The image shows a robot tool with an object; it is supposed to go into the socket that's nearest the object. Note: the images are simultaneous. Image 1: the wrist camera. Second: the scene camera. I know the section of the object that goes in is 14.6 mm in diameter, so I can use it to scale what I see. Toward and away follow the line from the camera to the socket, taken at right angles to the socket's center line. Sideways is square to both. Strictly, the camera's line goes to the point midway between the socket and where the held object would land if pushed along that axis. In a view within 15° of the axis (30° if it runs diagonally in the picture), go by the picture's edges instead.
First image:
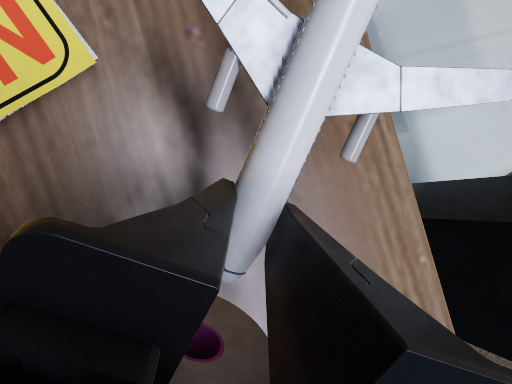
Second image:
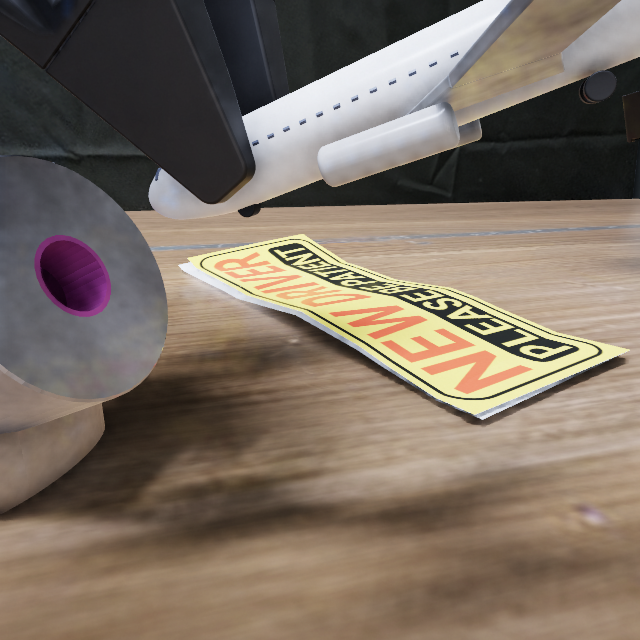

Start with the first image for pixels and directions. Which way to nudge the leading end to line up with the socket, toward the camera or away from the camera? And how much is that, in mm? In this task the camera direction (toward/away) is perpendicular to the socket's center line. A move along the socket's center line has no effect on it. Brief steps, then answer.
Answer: The first image: leading end at x=221, y=281, socket at x=195, y=339
The second image: leading end at x=154, y=202, socket at x=75, y=275
Let g be the gap along the axis, d the offset away from the first image's camera, and s the offset to the right in the first image
s ≈ 0.5 mm
In the first image it looks 18.4 mm out along the axis: 0.78 g + 0.62 d = 18.4
In the second image it looks -5.8 mm across the axis (down is positive): 0.93 d - 0.36 s = -5.8
Solving: g = 28.4 mm, d = -6.0 mm
Final answer: away, 6.0 mm
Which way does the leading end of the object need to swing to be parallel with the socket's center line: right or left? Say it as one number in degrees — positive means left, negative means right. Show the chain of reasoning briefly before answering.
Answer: Leading end at x=221, y=281
50 mm back along its center line: x=286, y=129
If it were straight, that would be at x=283, y=131
The difference has a component of 1.7 px right
At about 3.65 px/mm, that's 1.7 / 3.65 = 0.5 mm
Its back end leans asin(0.5 / 50) = 1° that way, so its leading end points left
Final answer: -1
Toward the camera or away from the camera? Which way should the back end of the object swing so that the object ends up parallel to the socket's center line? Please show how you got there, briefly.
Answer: Leading end at x=221, y=281
50 mm back along its center line: x=286, y=129
If it were straight, that would be at x=283, y=131
The difference has a component of 3.6 px away from the camera
At about 0.73 px/mm, that's 3.6 / 0.73 = 4.9 mm
Its back end leans asin(4.9 / 50) = 6° that way, so its leading end points toward the camera
Final answer: toward
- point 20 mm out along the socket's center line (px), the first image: x=215, y=292
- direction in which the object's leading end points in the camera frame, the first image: [-0.38, 0.89, 0.24]
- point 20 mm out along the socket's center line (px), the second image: x=135, y=244
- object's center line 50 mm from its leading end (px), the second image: x=371, y=113
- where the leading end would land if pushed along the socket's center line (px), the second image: x=66, y=251
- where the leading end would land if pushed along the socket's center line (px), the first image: x=192, y=351
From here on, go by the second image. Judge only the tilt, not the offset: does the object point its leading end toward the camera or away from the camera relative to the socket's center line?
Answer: away
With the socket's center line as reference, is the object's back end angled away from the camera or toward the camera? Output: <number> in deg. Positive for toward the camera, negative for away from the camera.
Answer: 3
